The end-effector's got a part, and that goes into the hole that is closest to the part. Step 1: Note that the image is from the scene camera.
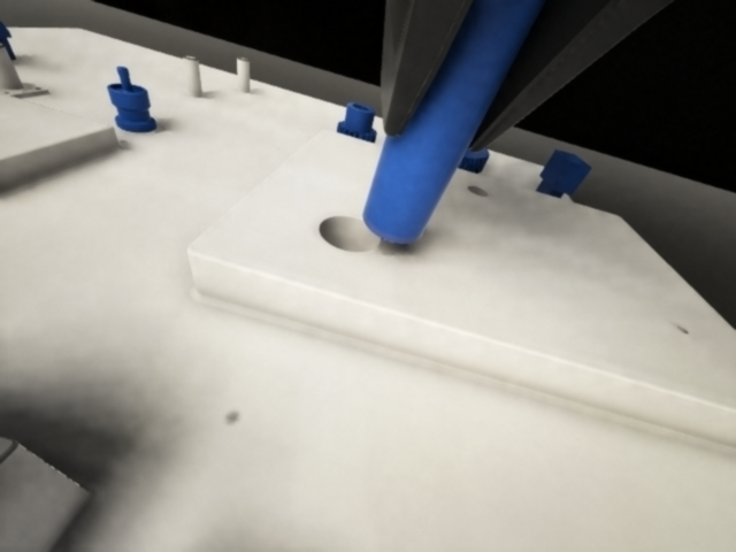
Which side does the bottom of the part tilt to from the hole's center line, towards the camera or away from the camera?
Away
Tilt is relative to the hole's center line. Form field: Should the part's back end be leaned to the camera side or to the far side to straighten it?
The back end should be leaned 7° to the far side.
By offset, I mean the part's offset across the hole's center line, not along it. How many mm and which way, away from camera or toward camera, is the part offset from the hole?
2.7 mm toward the camera.
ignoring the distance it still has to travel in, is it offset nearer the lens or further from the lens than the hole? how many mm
nearer the lens, 2.7 mm
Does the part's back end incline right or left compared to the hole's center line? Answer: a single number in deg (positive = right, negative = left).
3
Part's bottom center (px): x=392, y=222
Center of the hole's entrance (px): x=350, y=232
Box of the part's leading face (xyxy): [362, 202, 422, 245]
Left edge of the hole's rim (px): x=320, y=224
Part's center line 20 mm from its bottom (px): x=423, y=147
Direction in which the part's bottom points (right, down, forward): [-0.25, 0.63, 0.74]
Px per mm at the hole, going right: 3.7
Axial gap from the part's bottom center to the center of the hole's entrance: 7.9 mm
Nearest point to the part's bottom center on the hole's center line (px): x=356, y=207
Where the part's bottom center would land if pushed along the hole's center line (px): x=384, y=247
